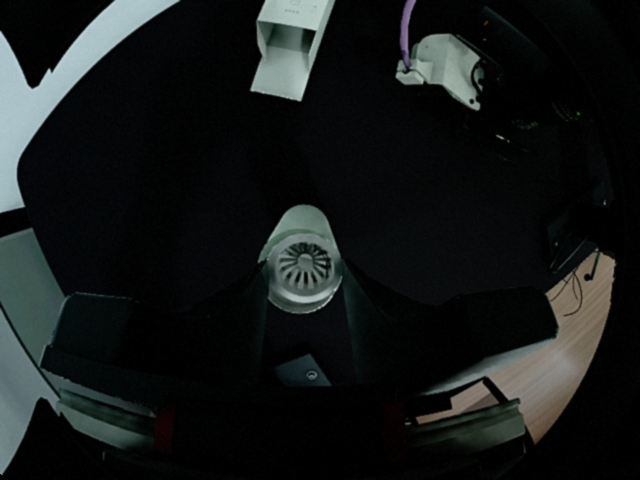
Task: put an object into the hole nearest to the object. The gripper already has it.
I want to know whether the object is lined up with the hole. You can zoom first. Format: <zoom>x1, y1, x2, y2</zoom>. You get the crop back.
<zoom>220, 140, 420, 340</zoom>
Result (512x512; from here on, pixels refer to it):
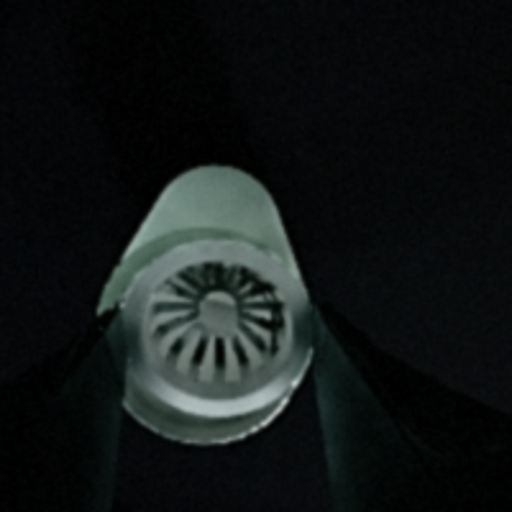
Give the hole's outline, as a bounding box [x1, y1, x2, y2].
[108, 267, 295, 440]
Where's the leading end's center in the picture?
(218, 304)
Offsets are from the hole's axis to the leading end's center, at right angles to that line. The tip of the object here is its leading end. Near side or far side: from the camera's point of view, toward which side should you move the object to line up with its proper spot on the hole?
Far side
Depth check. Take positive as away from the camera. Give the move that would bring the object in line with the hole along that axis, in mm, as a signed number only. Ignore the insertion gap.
+15.7
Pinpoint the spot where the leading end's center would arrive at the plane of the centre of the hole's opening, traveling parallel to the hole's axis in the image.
(219, 300)
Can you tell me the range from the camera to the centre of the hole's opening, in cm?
17.7 cm
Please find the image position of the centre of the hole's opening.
(202, 358)
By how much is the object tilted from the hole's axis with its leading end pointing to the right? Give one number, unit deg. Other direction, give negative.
0
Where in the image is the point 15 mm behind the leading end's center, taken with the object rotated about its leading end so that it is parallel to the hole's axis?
(217, 325)
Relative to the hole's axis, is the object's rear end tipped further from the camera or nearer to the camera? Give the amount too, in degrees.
Further, 4°
